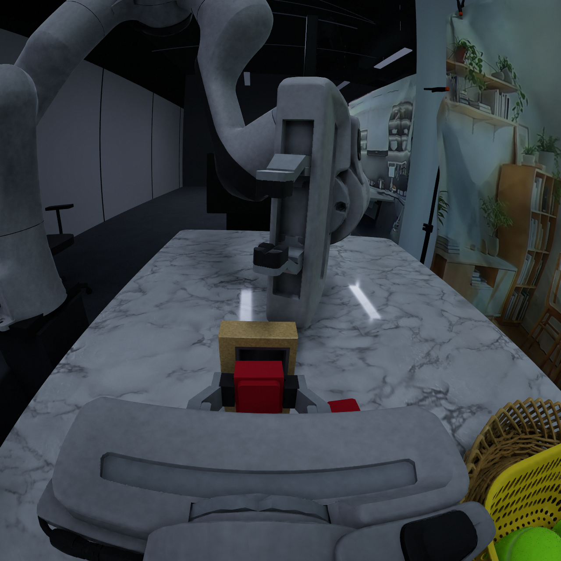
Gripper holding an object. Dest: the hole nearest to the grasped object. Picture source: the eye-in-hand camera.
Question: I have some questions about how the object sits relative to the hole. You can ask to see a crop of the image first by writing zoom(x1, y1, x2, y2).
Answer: zoom(210, 330, 310, 430)
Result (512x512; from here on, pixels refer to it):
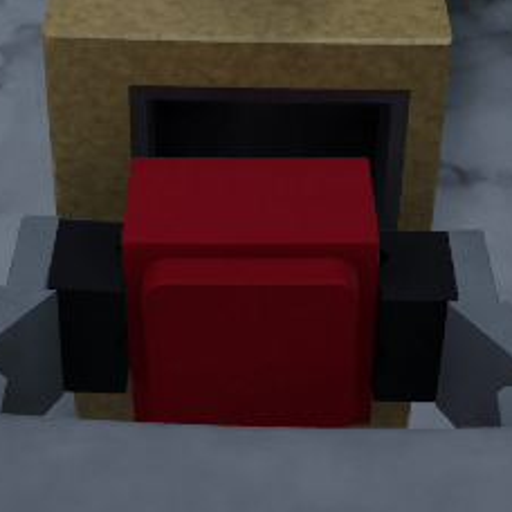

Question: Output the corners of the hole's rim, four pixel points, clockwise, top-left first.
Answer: x=146, y=99, x=392, y=103, x=377, y=276, x=152, y=274

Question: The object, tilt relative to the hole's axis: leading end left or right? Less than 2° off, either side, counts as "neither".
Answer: neither

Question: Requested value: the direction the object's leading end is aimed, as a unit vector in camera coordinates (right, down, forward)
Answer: [-0.07, -0.31, 0.95]

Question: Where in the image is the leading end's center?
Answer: x=250, y=250

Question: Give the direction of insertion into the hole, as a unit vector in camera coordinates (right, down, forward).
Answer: [-0.06, -0.41, 0.91]

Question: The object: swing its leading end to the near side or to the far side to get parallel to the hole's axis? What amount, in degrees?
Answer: 6° to the near side

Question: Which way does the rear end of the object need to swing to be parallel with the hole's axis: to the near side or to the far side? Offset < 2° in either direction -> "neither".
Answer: far side

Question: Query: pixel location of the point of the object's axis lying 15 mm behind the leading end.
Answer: x=251, y=318

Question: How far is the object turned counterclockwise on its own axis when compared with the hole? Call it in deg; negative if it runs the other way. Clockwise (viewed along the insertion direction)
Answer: 1

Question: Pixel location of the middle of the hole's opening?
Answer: x=267, y=193

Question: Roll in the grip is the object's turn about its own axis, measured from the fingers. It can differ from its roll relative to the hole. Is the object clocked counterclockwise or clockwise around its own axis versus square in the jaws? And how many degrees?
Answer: 2° counterclockwise

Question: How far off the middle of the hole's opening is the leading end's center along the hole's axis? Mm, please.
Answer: 12.4 mm

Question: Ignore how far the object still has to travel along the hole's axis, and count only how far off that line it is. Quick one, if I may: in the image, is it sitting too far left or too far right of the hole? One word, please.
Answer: left

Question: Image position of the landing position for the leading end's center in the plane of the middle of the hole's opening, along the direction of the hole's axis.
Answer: x=250, y=192

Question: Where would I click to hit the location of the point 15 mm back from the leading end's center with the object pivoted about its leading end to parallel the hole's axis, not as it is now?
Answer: x=251, y=327
